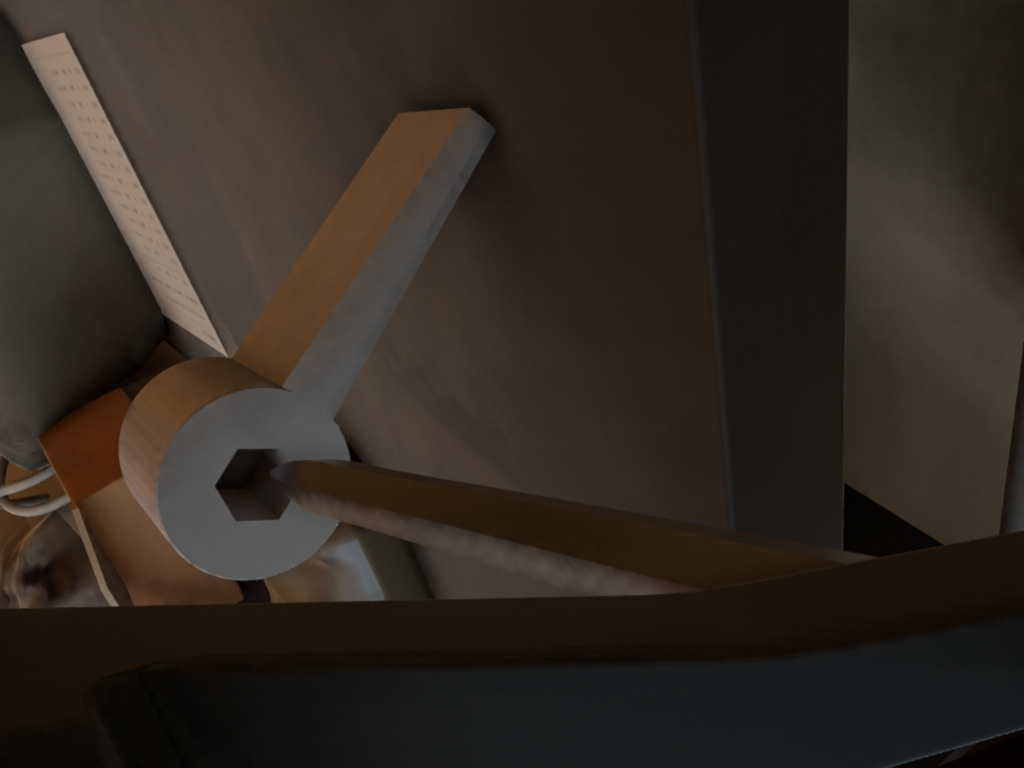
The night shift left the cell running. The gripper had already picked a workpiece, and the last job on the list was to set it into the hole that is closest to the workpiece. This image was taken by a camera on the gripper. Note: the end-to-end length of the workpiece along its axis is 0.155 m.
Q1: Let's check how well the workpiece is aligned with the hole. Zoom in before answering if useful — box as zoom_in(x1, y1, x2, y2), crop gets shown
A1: zoom_in(150, 360, 360, 570)
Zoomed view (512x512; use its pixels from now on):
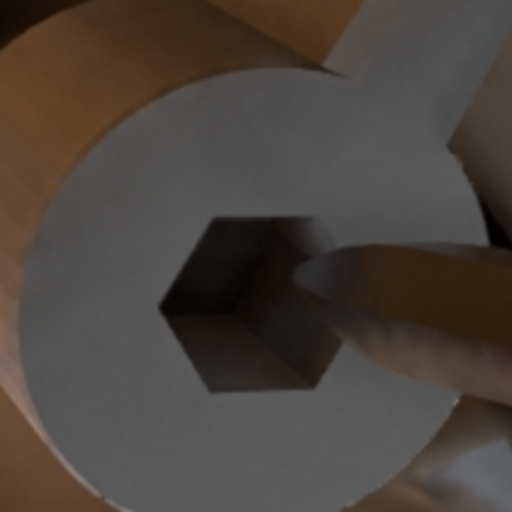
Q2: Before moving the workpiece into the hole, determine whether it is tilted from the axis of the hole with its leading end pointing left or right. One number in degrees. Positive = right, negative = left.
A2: -3
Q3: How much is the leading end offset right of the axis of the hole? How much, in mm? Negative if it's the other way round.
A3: -1.0
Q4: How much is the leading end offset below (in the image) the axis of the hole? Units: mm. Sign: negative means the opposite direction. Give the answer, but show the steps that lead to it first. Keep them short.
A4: Leading end at (302, 277), hole at (265, 304)
Gap along the axis ≈ 12.2 mm
Pushed straight in, it lands at (247, 232)
Its miss has a component of 73.8 px up in the image
Scale that way ≈ 14.14 px/mm
Offset = 73.8 / 14.14 = 5.2 mm
Answer: -5.2
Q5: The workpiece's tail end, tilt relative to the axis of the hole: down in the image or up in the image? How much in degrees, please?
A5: up, 9°
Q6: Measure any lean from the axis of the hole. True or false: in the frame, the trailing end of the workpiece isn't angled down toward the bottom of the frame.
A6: True
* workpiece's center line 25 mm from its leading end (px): (459, 314)
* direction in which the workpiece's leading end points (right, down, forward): [-0.53, -0.01, 0.84]
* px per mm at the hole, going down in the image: 14.0
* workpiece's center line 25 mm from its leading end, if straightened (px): (441, 387)
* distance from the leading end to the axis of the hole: 5.3 mm
